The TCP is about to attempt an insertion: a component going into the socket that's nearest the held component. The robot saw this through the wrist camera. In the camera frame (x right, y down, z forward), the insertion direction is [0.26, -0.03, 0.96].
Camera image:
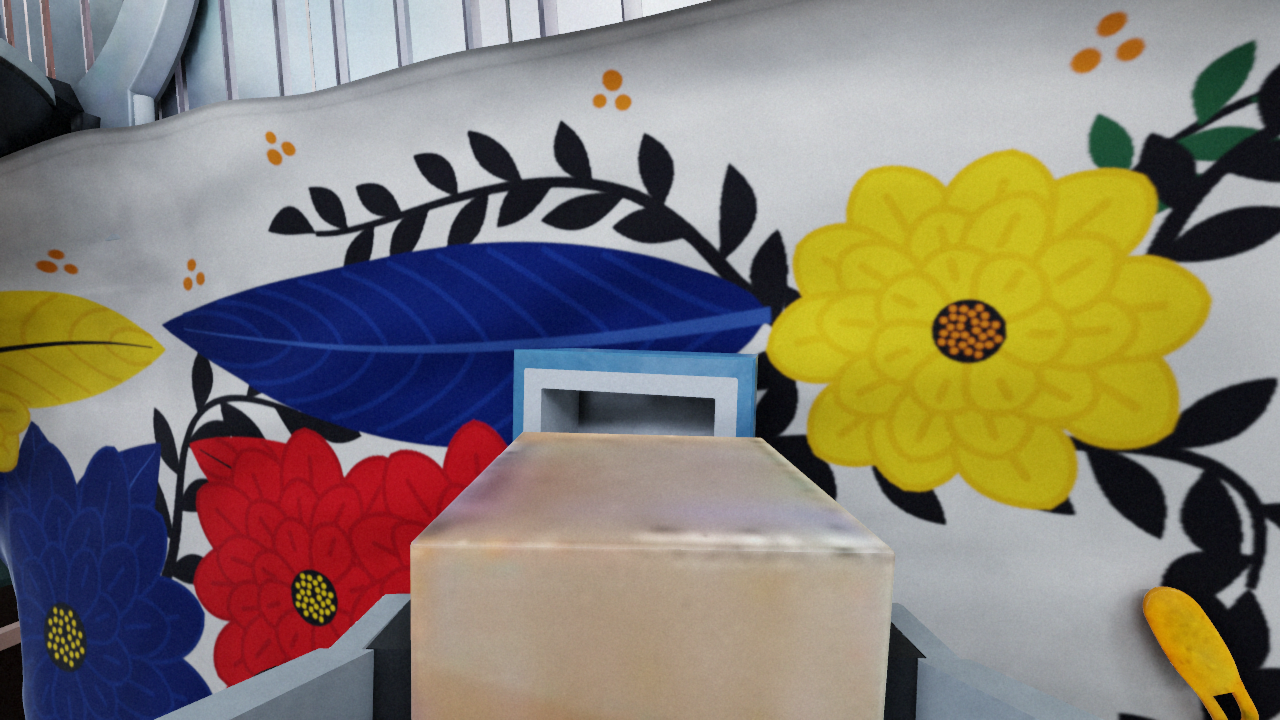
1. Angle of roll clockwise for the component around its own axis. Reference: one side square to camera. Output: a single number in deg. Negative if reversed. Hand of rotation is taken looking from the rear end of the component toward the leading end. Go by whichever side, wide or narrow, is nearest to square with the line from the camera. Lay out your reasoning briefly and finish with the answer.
Across its leading end, its midline runs from (520, 548) to (756, 552)
Square to the camera, that would run from (520, 556) to (756, 545)
So it's rolled about 4° clockwise
So: 4
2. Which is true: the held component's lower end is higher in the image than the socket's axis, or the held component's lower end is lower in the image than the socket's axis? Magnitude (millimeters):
Lower, 5.5 mm
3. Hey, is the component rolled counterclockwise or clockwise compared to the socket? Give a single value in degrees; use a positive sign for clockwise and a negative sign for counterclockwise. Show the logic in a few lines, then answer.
Across its leading end, its midline runs from (520, 548) to (756, 552)
Matched to the socket, that would run from (520, 549) to (756, 552)
So it's rolled about 0°
So: 0
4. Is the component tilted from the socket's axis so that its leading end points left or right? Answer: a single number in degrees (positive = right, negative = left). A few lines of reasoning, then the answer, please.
Leading end at (639, 550)
30 mm back along its center line: (642, 630)
If it were straight, that would be at (596, 620)
The difference has a component of 44.3 px right
At about 5.22 px/mm, that's 44.3 / 5.22 = 8.5 mm
Its rear end leans asin(8.5 / 30) = 16° that way, so its leading end points left
So: -16
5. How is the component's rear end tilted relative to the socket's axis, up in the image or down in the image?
Down
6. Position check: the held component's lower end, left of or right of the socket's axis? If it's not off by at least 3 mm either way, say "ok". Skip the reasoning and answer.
Right
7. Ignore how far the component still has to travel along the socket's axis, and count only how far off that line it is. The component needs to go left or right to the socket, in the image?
Left
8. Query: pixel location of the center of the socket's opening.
(621, 482)
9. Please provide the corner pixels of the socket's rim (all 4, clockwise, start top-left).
(541, 388), (715, 398), (709, 586), (538, 558)
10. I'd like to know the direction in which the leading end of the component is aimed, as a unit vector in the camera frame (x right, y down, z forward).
[-0.02, -0.07, 1.00]
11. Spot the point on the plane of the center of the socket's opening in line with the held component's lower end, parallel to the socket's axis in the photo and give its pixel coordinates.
(667, 503)
